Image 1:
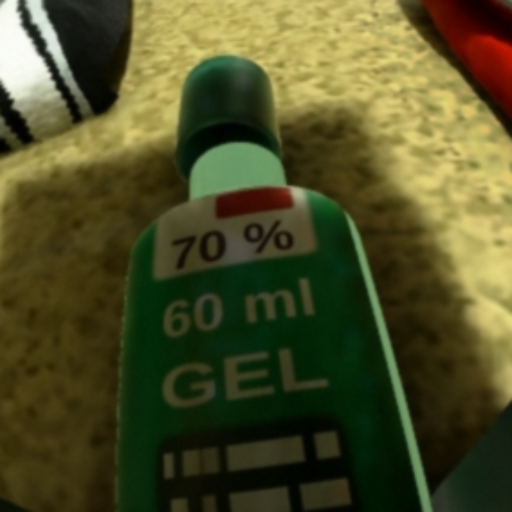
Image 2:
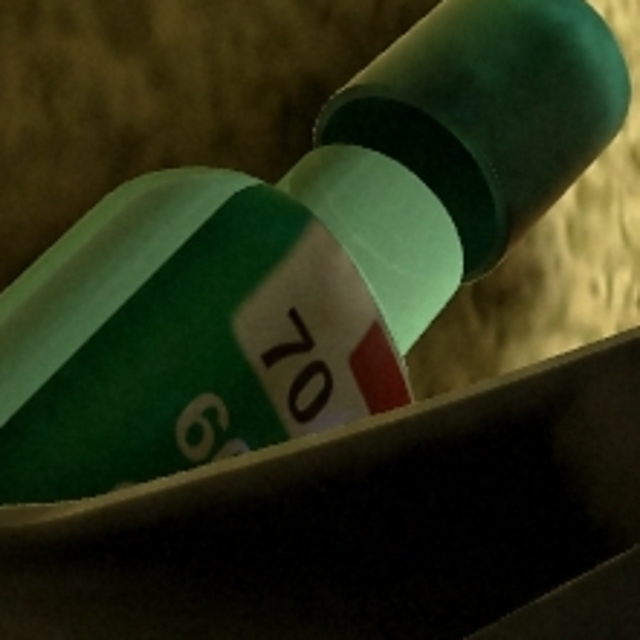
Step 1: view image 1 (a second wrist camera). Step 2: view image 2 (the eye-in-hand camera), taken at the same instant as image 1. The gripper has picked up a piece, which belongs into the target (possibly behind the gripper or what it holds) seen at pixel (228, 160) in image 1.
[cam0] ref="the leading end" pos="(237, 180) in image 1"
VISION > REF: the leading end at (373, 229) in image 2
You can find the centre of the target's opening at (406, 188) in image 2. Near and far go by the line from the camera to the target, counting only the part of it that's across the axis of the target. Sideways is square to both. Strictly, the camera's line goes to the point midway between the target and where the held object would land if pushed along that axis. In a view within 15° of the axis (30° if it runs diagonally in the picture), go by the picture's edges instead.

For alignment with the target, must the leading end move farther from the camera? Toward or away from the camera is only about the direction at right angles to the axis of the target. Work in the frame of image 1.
no
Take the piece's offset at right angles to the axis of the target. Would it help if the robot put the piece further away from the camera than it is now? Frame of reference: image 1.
No
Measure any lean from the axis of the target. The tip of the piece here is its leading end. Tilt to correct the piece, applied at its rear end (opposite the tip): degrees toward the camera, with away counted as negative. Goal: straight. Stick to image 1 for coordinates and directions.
-3.1°
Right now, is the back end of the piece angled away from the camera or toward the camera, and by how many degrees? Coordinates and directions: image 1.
Toward the camera, 3.1 degrees
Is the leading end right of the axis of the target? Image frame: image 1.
yes
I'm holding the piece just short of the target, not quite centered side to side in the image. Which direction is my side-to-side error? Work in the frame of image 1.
Rightward.
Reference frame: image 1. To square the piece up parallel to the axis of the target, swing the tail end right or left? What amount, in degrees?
left, 1.6°
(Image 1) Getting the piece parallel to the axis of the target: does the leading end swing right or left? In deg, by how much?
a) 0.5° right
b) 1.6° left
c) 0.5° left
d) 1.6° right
d
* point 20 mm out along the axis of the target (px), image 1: (230, 236)
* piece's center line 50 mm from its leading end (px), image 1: (261, 423)
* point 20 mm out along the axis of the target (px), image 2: (282, 307)
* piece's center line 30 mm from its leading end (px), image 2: (192, 434)
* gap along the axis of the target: 4.8 mm
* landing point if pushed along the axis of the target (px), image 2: (401, 202)
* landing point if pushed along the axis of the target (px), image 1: (236, 163)
